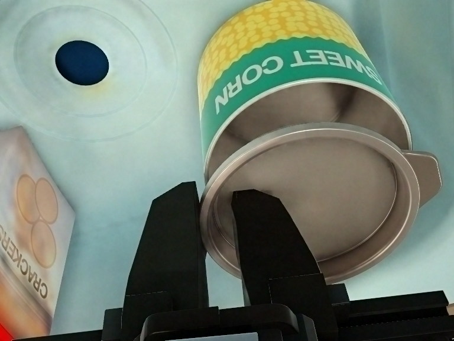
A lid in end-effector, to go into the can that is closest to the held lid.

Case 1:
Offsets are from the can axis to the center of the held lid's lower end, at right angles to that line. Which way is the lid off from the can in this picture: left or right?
left
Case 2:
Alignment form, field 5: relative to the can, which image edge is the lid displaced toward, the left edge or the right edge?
Left edge
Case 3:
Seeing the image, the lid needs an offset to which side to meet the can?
The right
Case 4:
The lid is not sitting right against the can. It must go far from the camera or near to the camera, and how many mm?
Near to the camera, by 8 mm.
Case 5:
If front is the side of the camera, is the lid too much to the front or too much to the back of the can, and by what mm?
Too much to the back, 8 mm.
